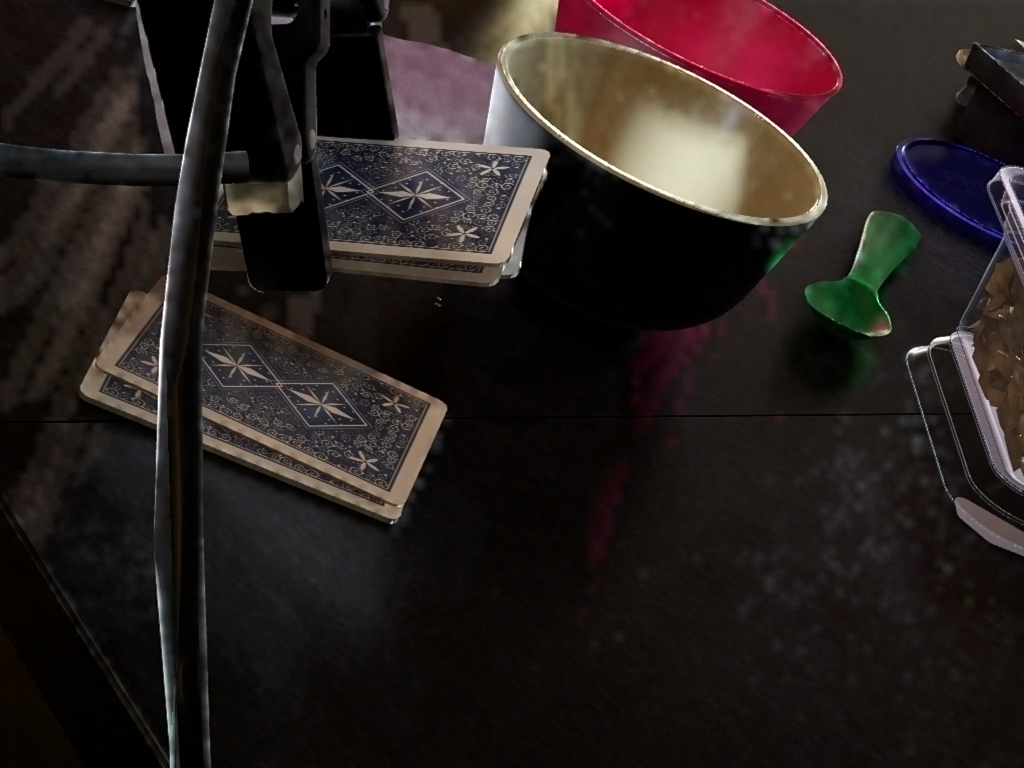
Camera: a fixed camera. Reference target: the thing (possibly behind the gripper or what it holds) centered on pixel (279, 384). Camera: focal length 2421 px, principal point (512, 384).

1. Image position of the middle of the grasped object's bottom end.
(367, 215)
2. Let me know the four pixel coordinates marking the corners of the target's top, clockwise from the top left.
(164, 271), (451, 403), (403, 508), (90, 364)
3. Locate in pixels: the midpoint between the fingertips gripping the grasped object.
(326, 232)
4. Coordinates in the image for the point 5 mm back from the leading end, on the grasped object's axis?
(366, 199)
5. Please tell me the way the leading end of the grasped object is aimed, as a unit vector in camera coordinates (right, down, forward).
[0.03, 0.83, 0.56]
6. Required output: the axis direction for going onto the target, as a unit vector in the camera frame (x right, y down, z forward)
[-0.39, 0.80, 0.45]
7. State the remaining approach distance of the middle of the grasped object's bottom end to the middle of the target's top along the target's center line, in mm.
46 mm
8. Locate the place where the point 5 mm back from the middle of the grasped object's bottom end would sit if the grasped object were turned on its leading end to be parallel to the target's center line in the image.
(374, 199)
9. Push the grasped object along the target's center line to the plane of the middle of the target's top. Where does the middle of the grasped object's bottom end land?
(308, 352)
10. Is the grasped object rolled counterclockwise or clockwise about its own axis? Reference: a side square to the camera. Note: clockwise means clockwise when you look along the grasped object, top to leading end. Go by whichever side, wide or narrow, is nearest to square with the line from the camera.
Clockwise
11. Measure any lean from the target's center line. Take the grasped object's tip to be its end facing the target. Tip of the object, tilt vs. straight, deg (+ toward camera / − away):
-8°
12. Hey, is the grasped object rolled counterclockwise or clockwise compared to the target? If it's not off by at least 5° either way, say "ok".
ok
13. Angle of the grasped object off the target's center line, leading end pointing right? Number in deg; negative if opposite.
23
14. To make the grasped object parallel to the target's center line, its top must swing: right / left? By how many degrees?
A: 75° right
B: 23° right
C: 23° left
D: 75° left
B
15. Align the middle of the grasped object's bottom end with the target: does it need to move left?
Yes
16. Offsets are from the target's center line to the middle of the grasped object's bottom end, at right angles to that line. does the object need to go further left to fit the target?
yes
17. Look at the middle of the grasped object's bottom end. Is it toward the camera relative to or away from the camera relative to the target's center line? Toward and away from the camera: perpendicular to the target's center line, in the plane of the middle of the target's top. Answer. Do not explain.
Away
